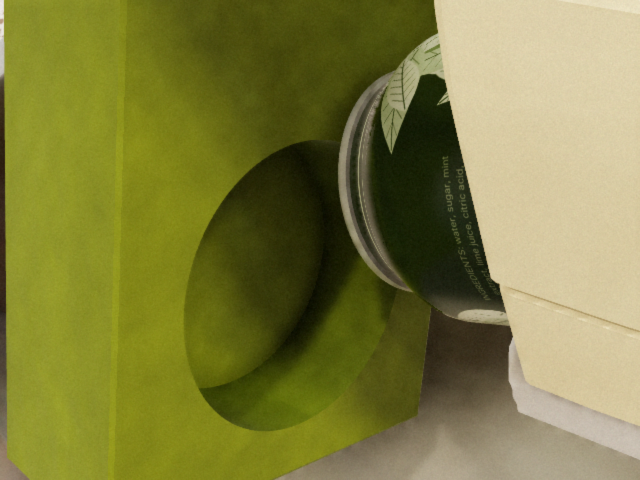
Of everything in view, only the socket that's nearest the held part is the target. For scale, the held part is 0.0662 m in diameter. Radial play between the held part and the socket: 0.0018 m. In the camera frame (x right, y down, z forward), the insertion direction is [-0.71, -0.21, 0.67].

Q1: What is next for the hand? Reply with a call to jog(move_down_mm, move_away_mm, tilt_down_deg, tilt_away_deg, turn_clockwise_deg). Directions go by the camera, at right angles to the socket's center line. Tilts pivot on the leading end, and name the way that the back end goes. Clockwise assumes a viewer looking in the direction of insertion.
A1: jog(31.9, -19.5, 12, 7, 0)

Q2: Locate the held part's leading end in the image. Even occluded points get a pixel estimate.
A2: (417, 181)

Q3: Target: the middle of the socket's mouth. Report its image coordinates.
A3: (307, 288)

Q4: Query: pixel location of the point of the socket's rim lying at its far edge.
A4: (393, 303)

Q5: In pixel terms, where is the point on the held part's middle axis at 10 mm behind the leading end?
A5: (449, 178)

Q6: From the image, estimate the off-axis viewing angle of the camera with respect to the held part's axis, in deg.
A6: 49°

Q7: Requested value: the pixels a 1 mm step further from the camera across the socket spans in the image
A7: 2.9

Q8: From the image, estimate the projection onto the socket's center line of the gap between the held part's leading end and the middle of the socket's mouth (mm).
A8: 8.1 mm

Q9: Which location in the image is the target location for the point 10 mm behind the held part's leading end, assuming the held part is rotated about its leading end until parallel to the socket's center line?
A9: (451, 187)

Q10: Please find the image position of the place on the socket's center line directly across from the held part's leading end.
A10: (332, 297)

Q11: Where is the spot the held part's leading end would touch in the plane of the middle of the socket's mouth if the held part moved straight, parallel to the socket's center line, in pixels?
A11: (391, 176)
